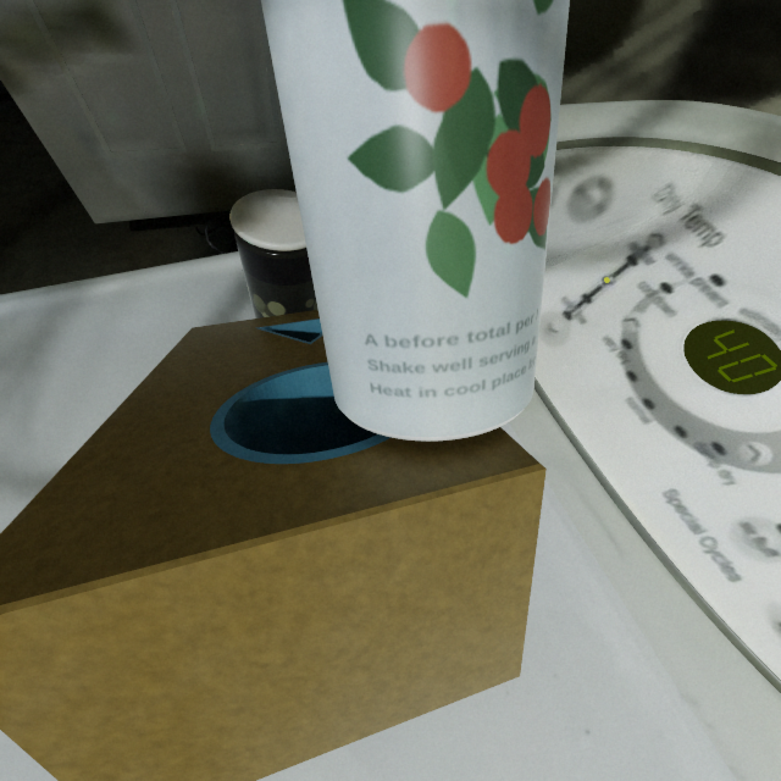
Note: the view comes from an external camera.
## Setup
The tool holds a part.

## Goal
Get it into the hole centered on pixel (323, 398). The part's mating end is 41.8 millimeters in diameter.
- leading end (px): (430, 391)
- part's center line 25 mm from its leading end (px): (426, 270)
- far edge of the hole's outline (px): (329, 364)
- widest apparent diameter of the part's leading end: 192 px
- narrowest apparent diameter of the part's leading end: 88 px
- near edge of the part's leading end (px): (454, 444)
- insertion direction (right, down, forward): [0.09, 0.90, 0.43]
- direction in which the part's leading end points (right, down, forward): [0.08, 0.90, 0.44]
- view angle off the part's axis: 64 deg
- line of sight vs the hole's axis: 65 deg
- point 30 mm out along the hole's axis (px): (297, 262)
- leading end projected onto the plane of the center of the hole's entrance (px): (431, 398)
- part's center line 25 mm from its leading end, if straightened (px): (425, 270)

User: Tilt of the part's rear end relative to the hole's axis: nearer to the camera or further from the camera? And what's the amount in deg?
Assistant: 1 deg nearer

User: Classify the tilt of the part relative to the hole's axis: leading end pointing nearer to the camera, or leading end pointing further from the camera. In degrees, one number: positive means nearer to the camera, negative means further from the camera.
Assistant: -1

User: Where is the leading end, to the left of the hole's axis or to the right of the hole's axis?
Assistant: right

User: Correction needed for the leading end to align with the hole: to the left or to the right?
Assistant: left

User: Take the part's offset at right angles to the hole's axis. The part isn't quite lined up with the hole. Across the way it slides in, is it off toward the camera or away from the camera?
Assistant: toward

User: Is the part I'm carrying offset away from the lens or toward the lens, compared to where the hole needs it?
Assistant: It's offset toward the lens.
